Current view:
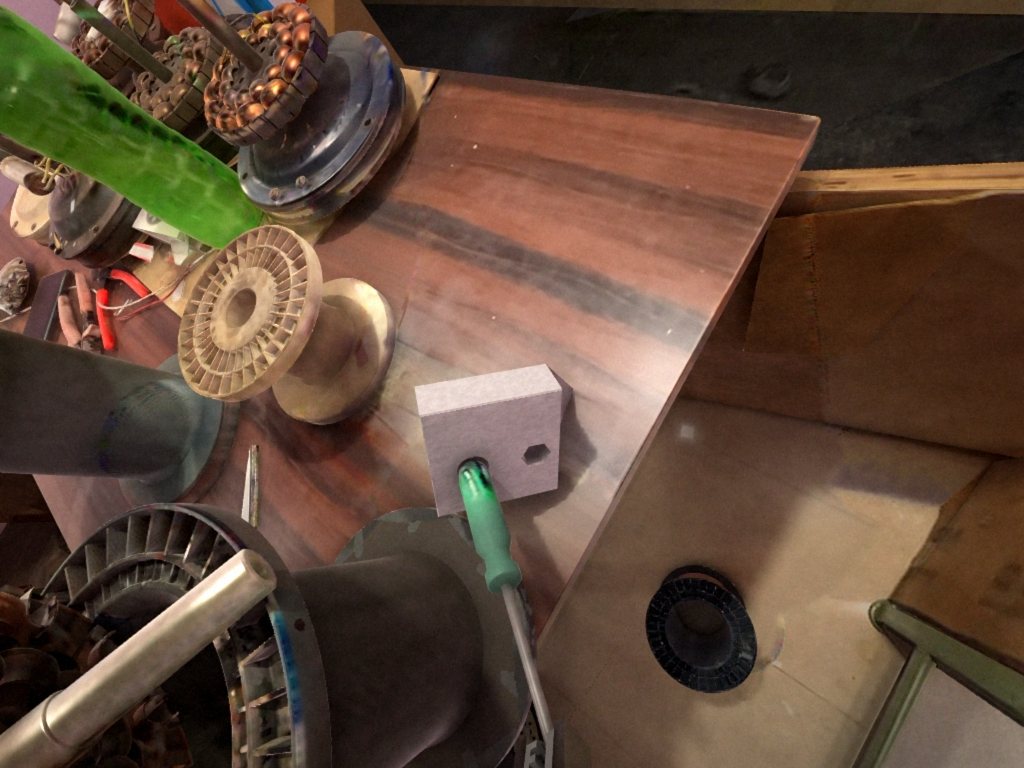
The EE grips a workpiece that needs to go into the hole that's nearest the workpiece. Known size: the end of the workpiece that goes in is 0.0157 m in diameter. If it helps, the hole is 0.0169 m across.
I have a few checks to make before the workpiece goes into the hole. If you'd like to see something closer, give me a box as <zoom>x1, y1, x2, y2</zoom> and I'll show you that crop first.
<zoom>410, 400, 560, 550</zoom>
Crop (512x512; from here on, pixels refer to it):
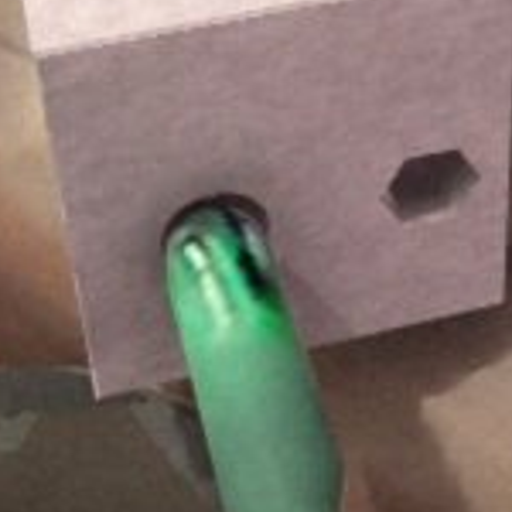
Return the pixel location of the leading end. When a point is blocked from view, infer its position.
[210, 233]
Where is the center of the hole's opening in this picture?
[216, 235]
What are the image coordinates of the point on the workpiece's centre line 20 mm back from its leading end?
[240, 331]
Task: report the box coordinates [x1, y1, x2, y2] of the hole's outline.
[160, 192, 270, 276]
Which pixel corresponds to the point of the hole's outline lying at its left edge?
[161, 252]
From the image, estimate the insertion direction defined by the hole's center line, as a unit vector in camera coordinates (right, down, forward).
[-0.27, -0.54, 0.80]
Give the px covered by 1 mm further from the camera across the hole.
4.7
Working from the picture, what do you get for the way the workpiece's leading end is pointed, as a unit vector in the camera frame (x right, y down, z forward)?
[-0.28, -0.52, 0.81]
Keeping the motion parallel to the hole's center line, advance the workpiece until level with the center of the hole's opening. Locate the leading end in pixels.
[207, 222]
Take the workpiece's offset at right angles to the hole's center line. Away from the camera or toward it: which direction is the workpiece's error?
Toward the camera.
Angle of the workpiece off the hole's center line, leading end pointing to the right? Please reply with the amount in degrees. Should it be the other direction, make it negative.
-1
